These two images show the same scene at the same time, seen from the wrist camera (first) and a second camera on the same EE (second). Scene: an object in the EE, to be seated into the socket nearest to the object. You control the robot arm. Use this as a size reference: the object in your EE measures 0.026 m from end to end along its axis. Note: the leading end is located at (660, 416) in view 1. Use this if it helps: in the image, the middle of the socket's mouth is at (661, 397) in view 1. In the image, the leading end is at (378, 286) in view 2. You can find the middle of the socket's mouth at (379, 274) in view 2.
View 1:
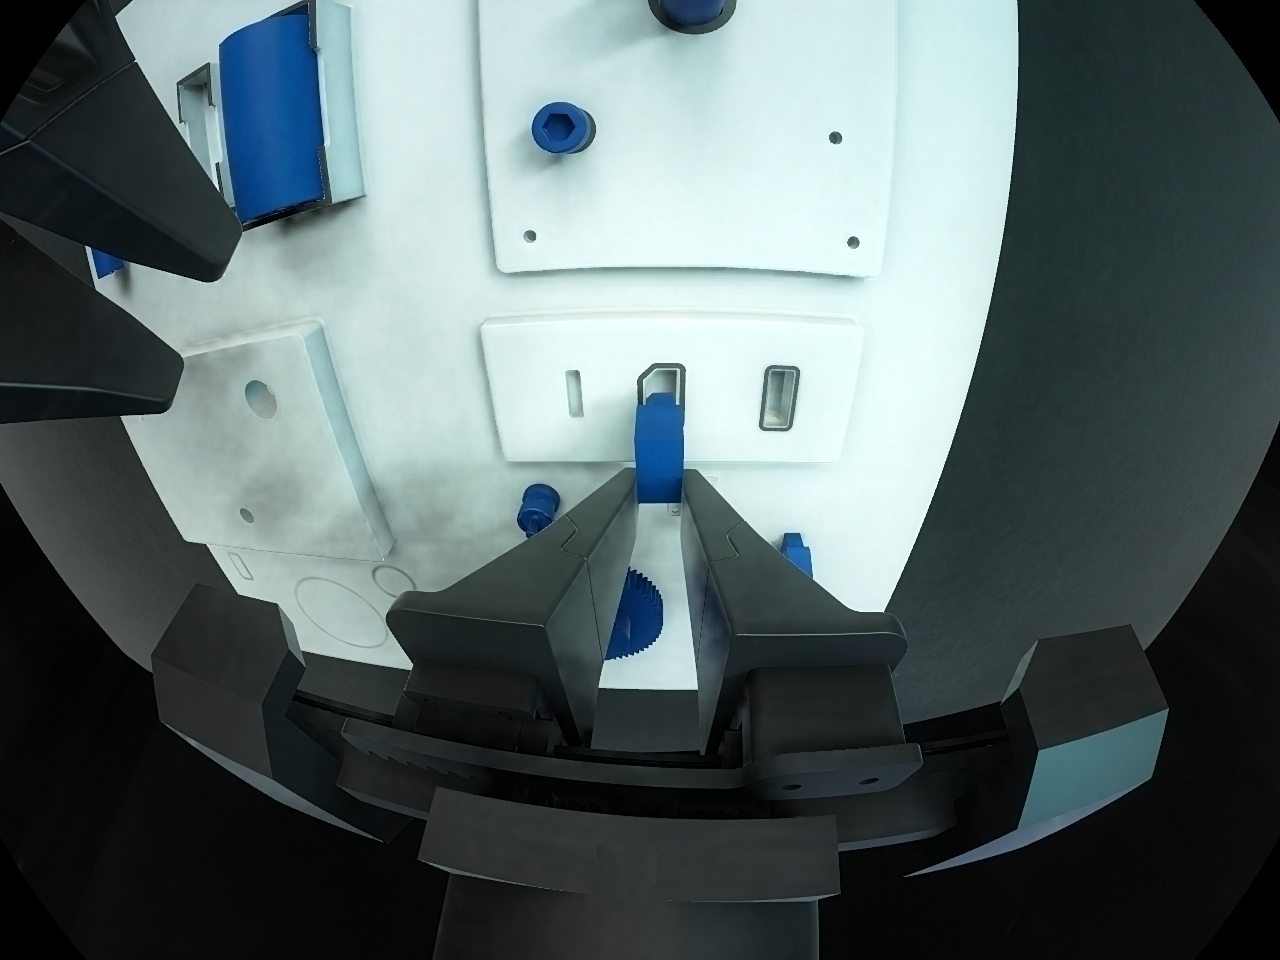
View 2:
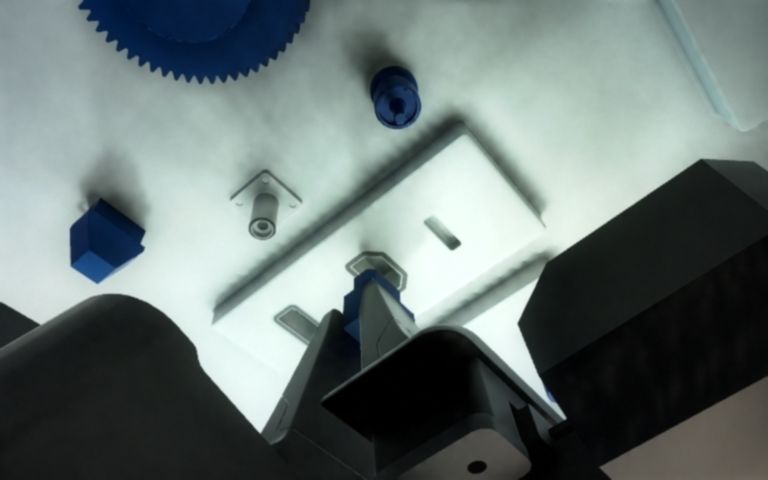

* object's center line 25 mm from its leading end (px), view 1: (659, 470)
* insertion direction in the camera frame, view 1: [0.04, -0.59, 0.81]
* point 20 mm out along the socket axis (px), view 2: (384, 312)
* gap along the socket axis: 8.8 mm
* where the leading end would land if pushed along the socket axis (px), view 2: (377, 270)
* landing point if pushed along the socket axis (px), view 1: (660, 403)
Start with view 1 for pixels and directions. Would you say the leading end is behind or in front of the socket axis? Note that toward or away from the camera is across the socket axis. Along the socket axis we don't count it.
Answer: behind
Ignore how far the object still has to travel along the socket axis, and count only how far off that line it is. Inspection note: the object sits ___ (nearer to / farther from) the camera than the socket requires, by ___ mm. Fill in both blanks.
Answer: Farther from, 1.8 mm
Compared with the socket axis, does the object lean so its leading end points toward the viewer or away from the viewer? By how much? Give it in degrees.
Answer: toward, 4.5°
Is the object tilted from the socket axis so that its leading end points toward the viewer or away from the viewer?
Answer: toward
